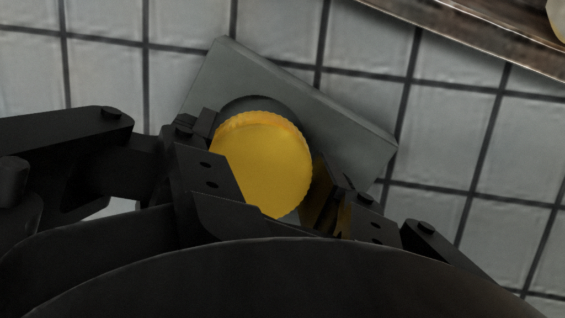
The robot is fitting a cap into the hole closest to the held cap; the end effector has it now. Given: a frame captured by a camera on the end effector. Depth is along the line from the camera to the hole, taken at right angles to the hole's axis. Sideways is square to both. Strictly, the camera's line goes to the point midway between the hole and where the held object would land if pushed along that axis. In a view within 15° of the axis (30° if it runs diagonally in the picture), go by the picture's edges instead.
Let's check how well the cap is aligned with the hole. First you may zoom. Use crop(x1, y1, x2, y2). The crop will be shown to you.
crop(150, 0, 390, 240)
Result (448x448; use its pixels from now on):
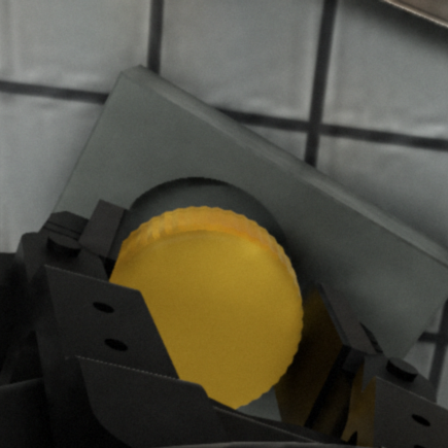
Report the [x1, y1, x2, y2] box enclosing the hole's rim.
[108, 177, 292, 353]
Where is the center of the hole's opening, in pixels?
[199, 269]
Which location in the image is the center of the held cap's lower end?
[200, 301]
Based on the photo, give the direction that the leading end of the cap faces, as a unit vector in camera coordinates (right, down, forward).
[-0.07, -0.34, 0.94]
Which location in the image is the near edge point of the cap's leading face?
[242, 214]
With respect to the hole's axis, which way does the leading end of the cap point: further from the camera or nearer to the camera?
Further
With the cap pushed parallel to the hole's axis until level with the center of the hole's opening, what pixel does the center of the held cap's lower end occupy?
[214, 271]
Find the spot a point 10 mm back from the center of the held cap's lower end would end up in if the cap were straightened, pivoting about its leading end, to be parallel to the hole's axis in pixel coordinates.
[192, 319]
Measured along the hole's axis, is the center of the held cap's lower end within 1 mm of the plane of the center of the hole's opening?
No
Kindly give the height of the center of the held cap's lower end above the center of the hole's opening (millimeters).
18.9
